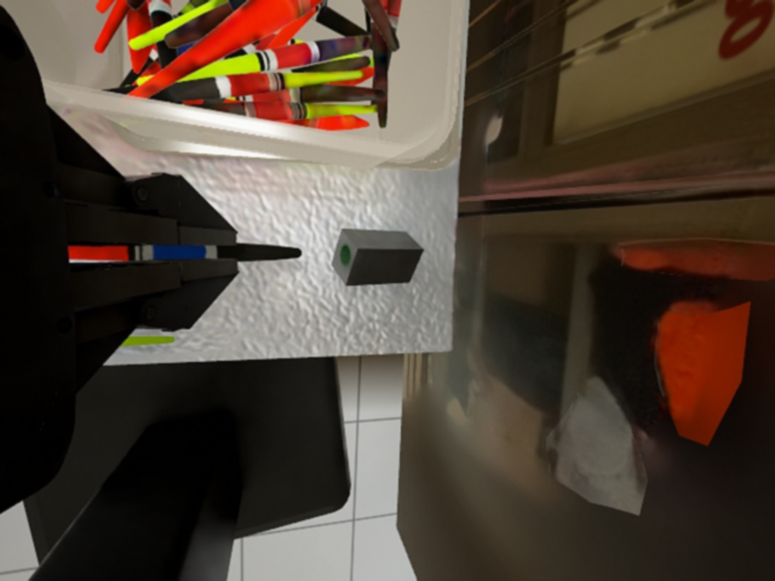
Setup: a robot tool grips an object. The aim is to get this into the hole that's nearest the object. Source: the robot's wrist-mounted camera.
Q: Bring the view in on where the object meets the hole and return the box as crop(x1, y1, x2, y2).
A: crop(210, 180, 380, 350)
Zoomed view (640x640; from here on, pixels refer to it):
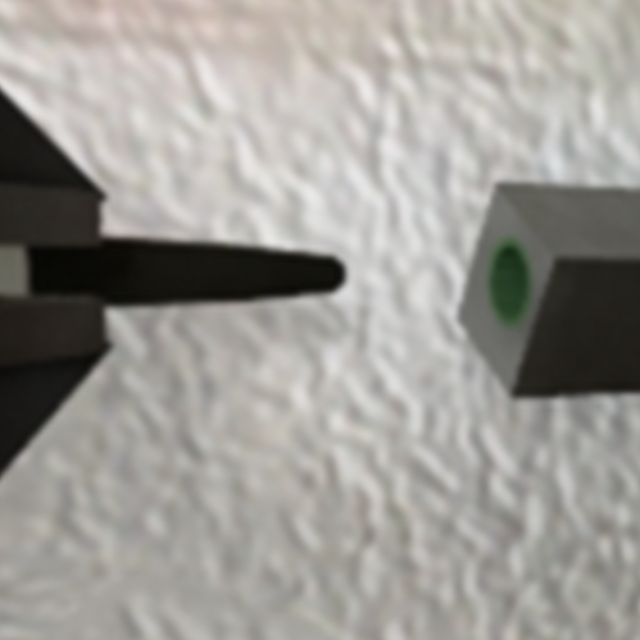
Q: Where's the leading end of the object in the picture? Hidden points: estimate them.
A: (341, 274)
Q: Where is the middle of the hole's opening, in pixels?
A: (509, 282)
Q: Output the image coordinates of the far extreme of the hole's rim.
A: (491, 282)
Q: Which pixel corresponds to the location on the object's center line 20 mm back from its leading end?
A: (200, 273)
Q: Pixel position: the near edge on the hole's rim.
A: (527, 282)
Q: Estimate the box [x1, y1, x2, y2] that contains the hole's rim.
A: [491, 245, 527, 319]
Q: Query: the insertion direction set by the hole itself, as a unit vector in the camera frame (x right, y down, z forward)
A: [0.81, -0.05, 0.58]
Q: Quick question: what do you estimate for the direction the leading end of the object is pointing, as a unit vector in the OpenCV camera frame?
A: [0.76, -0.06, 0.64]
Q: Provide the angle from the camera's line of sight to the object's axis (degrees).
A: 63
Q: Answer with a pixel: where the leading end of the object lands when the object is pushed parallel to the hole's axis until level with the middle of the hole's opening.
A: (495, 275)
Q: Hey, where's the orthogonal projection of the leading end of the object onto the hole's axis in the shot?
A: (353, 282)
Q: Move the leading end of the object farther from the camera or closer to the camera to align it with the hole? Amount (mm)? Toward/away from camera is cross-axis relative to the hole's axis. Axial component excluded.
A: 4 mm closer
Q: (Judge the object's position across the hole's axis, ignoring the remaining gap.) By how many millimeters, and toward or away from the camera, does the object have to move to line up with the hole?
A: 4 mm toward the camera.
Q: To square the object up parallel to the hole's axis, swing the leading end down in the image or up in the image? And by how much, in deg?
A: 0 deg
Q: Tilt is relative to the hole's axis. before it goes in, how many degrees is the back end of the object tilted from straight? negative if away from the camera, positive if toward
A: +4°
